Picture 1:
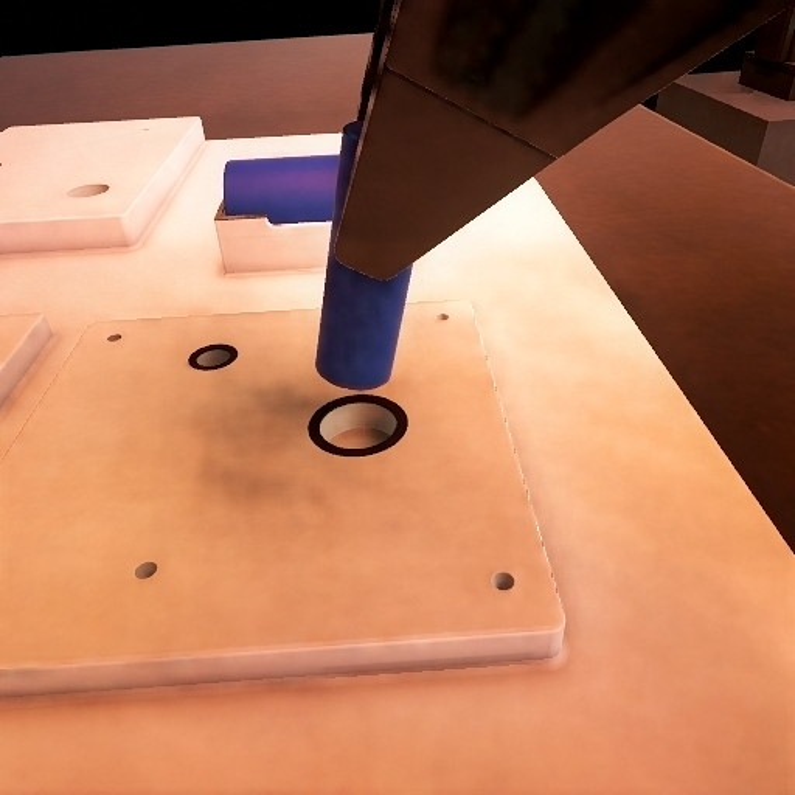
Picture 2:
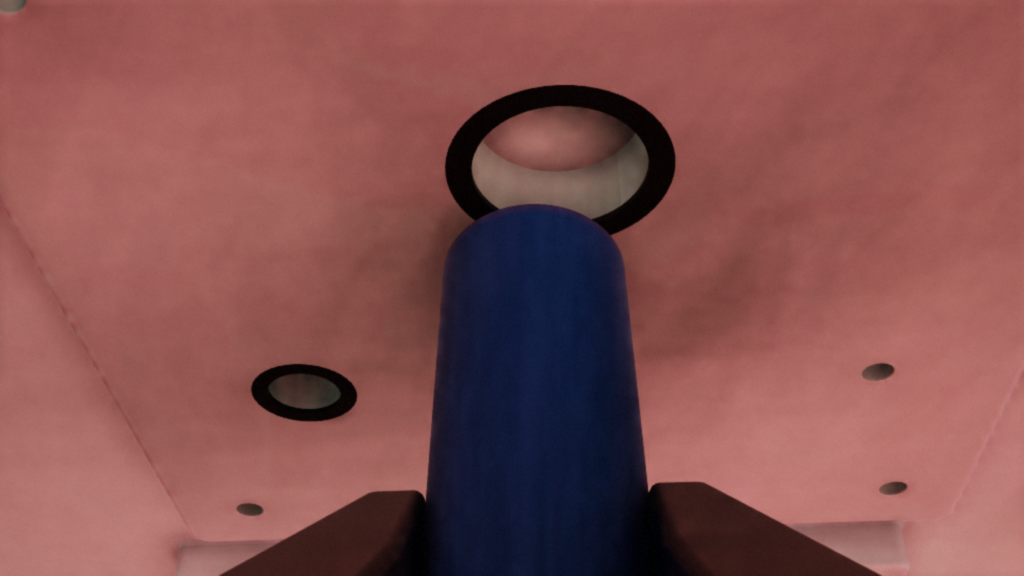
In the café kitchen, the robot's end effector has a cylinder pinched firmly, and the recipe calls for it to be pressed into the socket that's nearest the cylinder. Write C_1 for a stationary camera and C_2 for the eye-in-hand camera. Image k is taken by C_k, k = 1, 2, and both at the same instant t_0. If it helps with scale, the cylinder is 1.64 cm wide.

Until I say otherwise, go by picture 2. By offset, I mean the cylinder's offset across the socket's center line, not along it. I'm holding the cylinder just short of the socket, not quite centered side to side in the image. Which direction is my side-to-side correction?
Rightward.
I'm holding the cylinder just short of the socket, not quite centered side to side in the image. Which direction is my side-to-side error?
Leftward.
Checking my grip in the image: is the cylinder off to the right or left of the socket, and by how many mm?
Left, 3 mm
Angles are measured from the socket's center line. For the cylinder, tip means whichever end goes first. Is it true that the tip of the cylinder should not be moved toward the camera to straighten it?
No
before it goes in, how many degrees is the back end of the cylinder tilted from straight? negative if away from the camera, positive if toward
+12°
